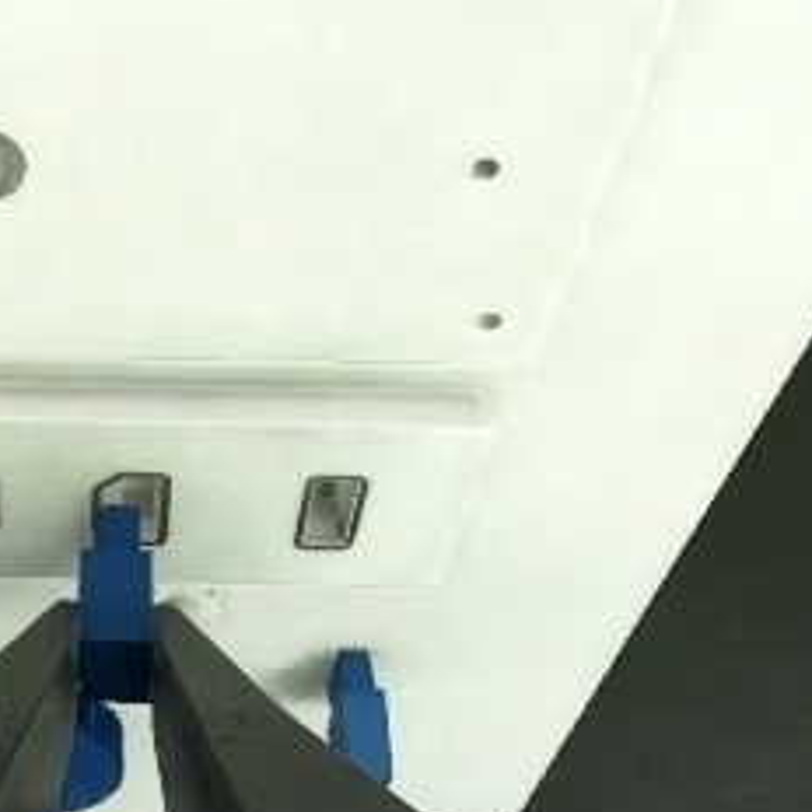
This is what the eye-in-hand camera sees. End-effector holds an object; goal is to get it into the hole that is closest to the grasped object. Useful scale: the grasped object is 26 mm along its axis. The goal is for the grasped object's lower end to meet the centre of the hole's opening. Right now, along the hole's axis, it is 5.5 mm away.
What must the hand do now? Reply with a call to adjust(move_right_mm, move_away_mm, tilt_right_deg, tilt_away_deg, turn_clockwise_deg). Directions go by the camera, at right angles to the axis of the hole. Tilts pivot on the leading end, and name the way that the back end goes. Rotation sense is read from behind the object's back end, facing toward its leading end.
adjust(2.4, 1.6, 1, -1, 0)

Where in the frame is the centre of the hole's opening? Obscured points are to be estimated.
(130, 510)

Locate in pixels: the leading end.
(118, 531)

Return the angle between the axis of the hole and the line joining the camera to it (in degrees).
55

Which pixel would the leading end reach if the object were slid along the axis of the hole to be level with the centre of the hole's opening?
(117, 505)

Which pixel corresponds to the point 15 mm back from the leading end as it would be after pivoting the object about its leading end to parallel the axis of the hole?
(118, 607)
